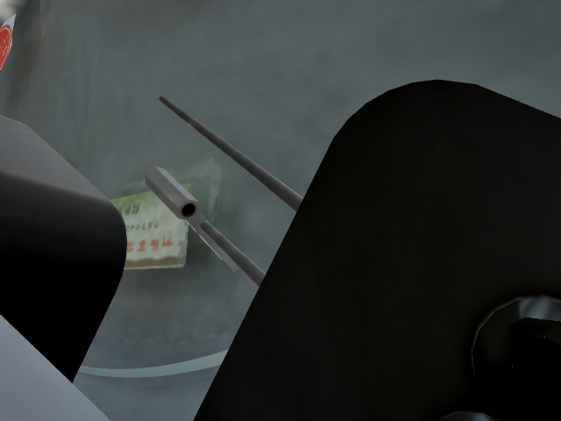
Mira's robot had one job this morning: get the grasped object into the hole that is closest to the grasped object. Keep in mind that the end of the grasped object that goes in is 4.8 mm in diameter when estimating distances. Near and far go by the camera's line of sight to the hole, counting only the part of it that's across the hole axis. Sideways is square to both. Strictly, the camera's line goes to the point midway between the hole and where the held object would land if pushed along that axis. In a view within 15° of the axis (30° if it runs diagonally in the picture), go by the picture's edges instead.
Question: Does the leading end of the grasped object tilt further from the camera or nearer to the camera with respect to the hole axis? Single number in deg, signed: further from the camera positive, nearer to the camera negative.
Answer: 13

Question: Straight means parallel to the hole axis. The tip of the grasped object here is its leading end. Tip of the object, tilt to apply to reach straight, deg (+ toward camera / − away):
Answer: 13°
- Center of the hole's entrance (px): (188, 210)
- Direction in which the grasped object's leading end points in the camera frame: [-0.46, -0.31, 0.84]
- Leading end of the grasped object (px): (203, 224)
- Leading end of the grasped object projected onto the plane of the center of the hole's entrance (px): (188, 209)
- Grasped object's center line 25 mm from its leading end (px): (224, 245)
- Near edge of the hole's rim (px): (184, 206)
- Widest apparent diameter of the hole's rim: 14 px
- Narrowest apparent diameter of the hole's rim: 11 px
